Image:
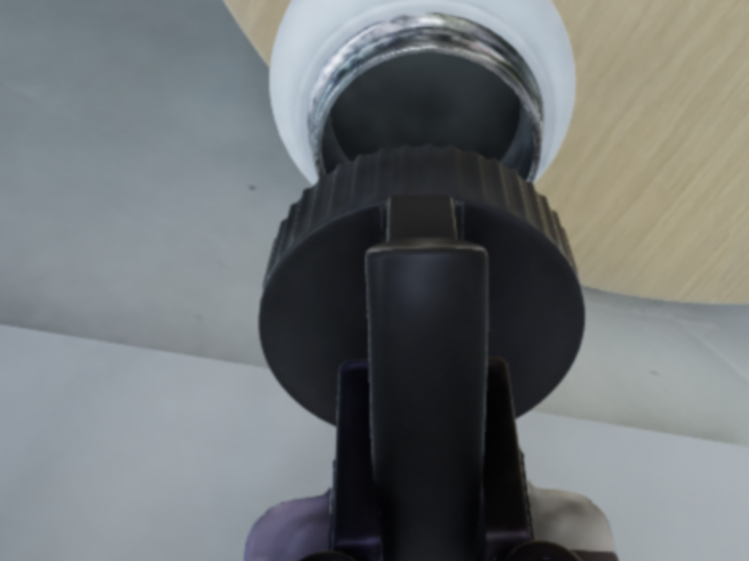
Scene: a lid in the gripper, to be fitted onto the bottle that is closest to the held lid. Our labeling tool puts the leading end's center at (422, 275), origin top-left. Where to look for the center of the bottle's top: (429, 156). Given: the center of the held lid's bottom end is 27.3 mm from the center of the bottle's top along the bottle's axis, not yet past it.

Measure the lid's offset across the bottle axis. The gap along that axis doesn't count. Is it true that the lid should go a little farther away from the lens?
No
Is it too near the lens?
No
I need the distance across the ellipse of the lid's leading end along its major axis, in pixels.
299 px
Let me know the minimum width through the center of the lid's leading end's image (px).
238 px
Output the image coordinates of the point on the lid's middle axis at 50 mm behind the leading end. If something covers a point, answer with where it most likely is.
(428, 454)
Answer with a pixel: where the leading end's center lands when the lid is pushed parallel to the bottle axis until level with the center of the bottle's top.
(420, 212)
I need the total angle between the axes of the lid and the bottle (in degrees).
0°
